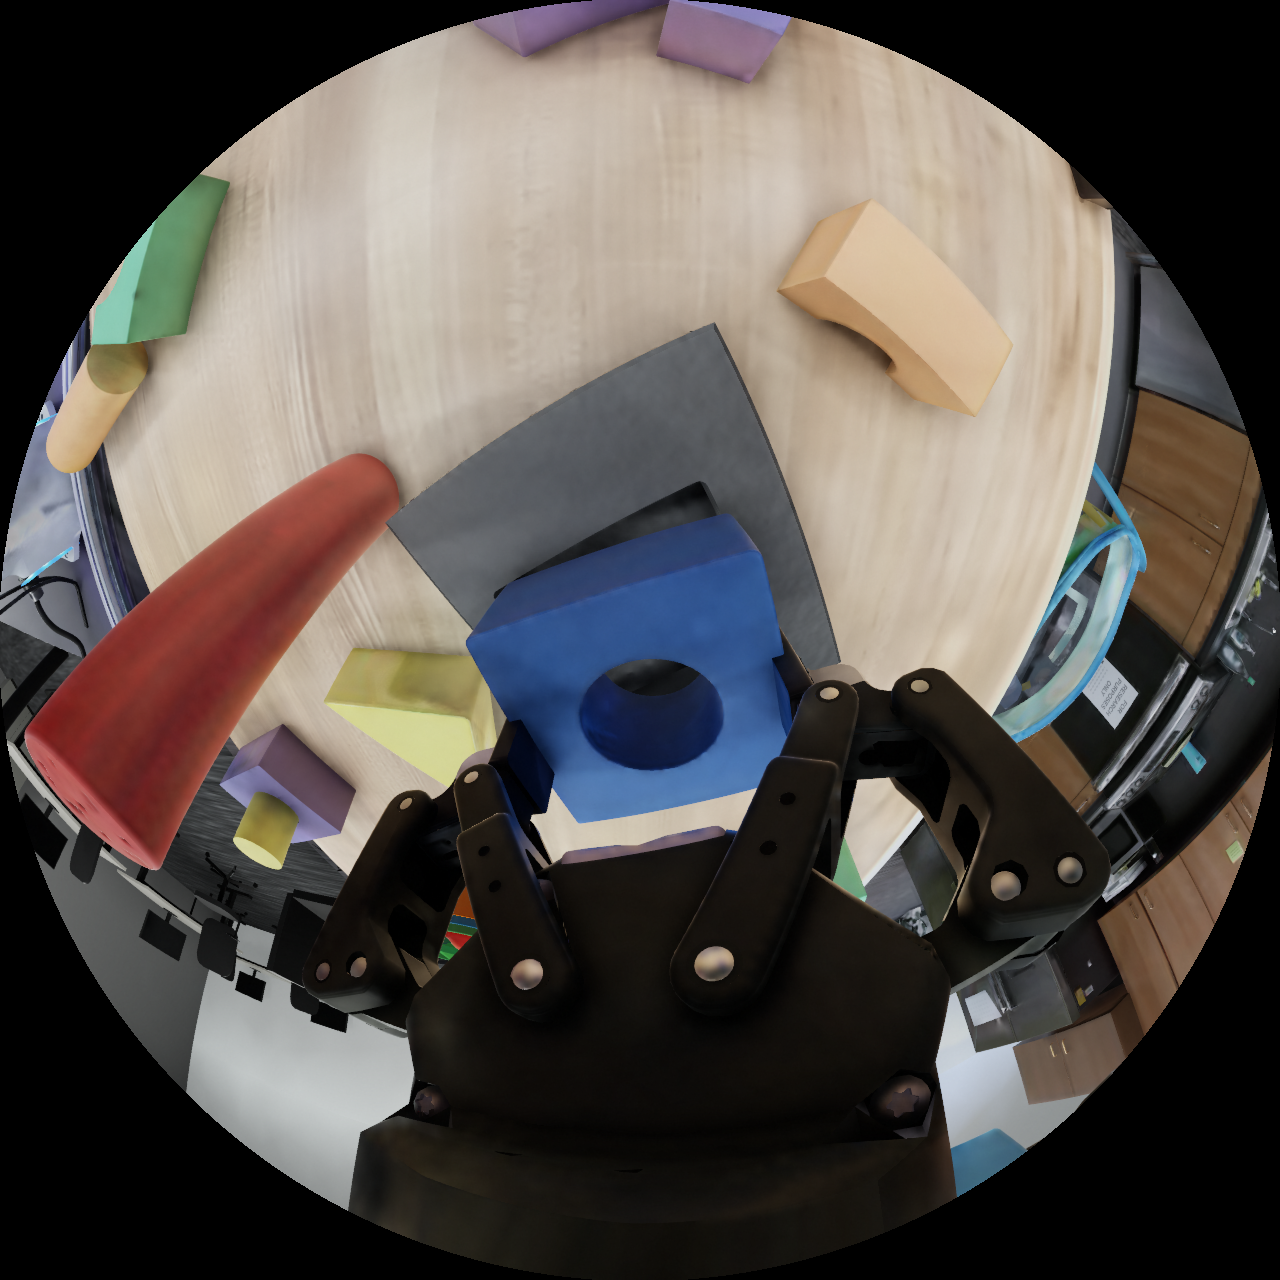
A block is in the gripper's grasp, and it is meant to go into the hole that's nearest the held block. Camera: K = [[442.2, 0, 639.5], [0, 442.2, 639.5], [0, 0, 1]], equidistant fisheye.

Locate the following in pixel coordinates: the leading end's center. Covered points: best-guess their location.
x=651, y=648
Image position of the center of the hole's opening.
x=648, y=627
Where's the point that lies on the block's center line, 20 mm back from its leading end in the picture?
x=651, y=682
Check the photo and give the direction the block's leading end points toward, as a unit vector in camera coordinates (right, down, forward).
[0.02, -0.49, 0.87]
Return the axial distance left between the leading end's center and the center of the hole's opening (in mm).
10.1
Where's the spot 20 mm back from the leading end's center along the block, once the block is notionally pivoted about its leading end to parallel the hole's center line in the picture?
x=658, y=688
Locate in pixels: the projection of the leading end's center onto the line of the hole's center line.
x=651, y=644
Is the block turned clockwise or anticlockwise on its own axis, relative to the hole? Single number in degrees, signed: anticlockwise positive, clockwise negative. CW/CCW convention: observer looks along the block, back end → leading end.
-9
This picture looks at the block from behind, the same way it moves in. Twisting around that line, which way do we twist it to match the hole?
Counterclockwise.
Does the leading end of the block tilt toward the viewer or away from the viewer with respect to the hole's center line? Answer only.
away
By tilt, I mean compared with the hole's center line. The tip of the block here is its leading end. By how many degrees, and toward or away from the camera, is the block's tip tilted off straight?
7 degrees, away from the camera.
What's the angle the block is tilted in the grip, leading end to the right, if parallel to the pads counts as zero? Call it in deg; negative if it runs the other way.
1
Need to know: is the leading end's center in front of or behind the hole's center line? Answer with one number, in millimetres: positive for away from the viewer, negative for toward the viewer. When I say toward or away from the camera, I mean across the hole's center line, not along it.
1.8
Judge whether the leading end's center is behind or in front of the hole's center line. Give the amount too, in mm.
1.8 mm behind
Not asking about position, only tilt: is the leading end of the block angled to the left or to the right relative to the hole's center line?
right
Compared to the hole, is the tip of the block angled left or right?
Right.
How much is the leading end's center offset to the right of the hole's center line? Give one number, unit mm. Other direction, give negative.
-0.3
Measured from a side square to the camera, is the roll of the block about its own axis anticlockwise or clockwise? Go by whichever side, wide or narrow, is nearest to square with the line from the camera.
anticlockwise
